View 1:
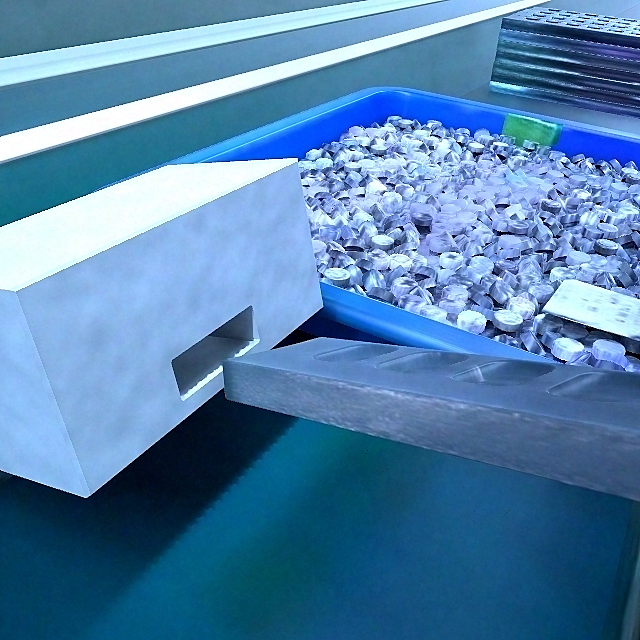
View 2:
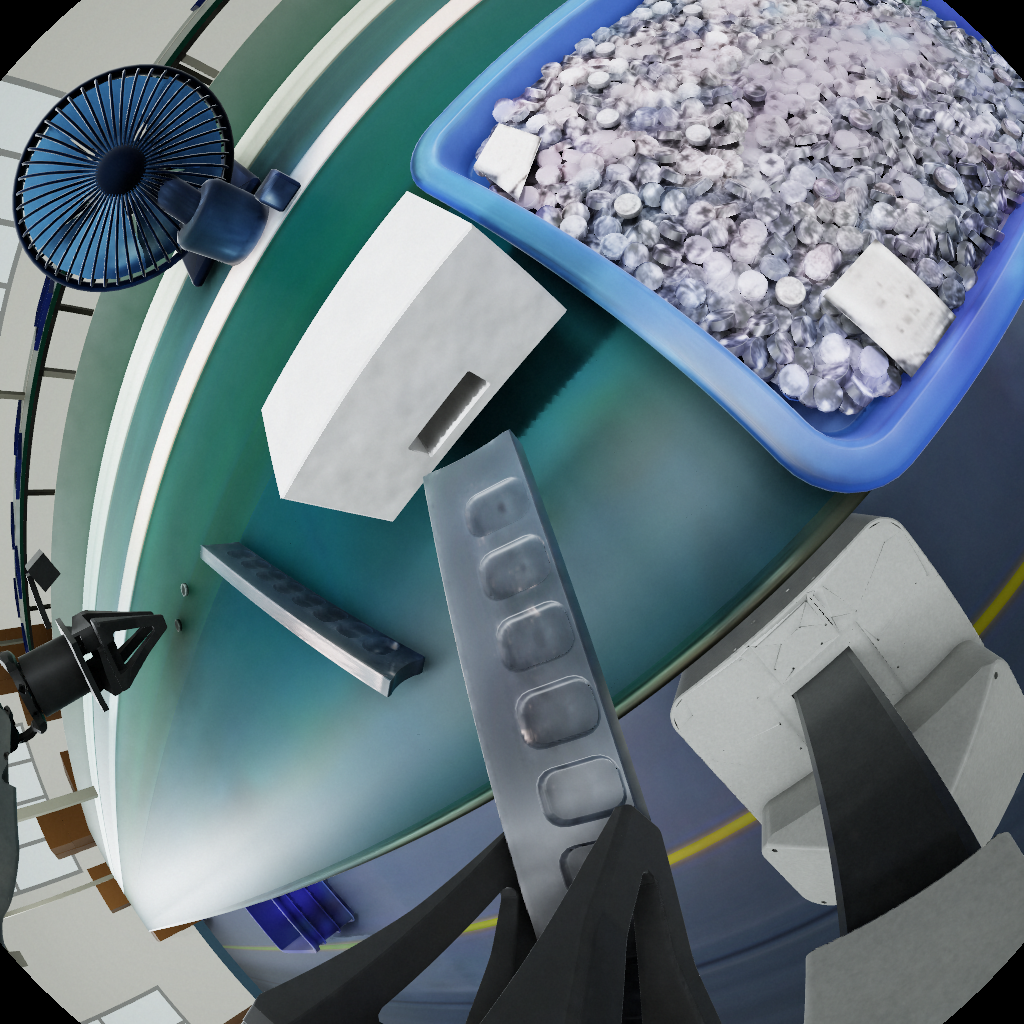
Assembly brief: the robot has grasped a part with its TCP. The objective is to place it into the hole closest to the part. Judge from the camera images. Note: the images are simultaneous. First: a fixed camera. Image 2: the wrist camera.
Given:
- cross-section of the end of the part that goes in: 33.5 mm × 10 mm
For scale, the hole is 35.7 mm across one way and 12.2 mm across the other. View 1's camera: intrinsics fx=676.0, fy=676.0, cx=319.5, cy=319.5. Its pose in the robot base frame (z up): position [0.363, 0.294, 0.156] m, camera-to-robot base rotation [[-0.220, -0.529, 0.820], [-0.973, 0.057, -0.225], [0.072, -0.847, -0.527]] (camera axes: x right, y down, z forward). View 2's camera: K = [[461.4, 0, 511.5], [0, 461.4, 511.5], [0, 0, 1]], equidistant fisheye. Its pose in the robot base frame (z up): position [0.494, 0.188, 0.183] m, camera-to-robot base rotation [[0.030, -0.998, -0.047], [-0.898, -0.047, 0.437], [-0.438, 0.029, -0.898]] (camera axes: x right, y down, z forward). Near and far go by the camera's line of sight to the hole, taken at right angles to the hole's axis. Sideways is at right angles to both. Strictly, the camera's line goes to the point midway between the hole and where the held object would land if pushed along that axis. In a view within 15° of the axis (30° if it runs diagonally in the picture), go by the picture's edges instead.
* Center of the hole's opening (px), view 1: [219, 350]
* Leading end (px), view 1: [275, 366]
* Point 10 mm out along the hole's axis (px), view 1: [247, 354]
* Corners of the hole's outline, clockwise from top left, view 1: [170, 361], [251, 304], [260, 341], [182, 402]
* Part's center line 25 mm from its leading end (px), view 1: [344, 377]
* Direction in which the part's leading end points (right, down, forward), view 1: [-0.68, -0.06, 0.73]
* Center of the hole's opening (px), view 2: [448, 416]
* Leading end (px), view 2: [471, 460]
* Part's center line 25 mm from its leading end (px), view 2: [488, 522]
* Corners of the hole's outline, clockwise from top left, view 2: [468, 370], [491, 383], [431, 457], [407, 449]
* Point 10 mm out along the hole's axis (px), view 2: [460, 432]
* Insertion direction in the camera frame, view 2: [-0.49, -0.70, 0.52]
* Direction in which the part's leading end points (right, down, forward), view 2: [-0.25, -0.81, 0.53]
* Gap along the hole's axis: 21.1 mm
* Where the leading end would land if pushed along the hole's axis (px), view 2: [445, 422]
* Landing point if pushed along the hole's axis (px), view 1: [213, 357]
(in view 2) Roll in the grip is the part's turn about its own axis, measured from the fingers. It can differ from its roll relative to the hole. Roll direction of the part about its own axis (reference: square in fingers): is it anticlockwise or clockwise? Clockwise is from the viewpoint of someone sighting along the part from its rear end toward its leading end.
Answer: Clockwise
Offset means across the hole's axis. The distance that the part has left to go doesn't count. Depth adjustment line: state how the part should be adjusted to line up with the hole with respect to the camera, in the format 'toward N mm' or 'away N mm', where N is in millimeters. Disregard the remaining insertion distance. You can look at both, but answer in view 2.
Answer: toward 1.8 mm
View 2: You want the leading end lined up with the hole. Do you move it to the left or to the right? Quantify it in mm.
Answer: 2.3 mm right
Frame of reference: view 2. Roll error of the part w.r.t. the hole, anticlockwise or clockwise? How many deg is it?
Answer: 15° clockwise
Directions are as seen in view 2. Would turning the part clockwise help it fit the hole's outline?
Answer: No.
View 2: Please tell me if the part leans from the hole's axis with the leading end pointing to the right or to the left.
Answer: Right
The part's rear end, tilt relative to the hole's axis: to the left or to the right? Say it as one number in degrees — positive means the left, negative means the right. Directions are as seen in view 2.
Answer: 15
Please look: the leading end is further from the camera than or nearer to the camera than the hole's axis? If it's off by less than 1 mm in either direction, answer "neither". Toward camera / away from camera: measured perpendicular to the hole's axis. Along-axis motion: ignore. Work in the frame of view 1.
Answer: Nearer
